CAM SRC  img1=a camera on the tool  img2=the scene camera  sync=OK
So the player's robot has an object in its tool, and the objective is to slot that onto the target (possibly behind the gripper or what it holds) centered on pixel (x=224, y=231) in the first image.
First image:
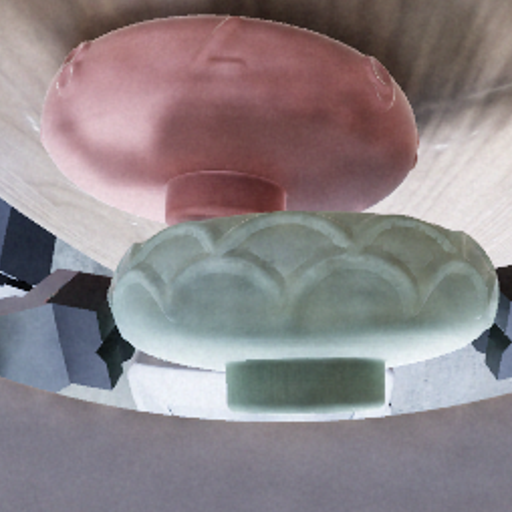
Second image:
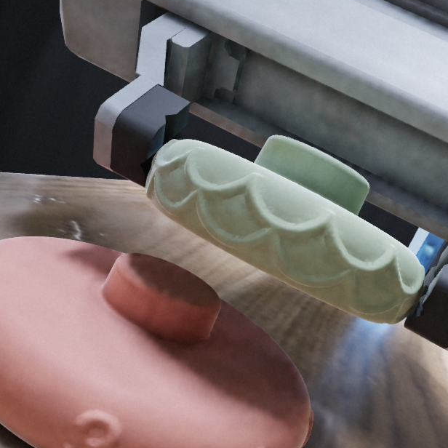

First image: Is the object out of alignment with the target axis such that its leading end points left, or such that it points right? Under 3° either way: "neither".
neither

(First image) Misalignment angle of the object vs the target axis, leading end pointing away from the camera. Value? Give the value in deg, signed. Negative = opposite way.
8

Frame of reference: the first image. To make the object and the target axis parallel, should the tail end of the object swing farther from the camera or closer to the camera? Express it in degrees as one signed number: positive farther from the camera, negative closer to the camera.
8

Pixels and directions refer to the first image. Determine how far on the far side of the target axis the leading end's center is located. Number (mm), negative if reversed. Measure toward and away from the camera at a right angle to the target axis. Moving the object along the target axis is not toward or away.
-11

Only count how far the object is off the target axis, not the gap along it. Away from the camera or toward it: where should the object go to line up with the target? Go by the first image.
Away from it
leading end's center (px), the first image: [303, 273]
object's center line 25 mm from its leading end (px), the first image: [306, 404]
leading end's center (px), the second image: [266, 264]
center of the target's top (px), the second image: [172, 277]
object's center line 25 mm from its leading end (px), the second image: [317, 166]
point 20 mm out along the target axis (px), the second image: [210, 197]
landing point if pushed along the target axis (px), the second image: [245, 304]
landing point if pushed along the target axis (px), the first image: [301, 218]
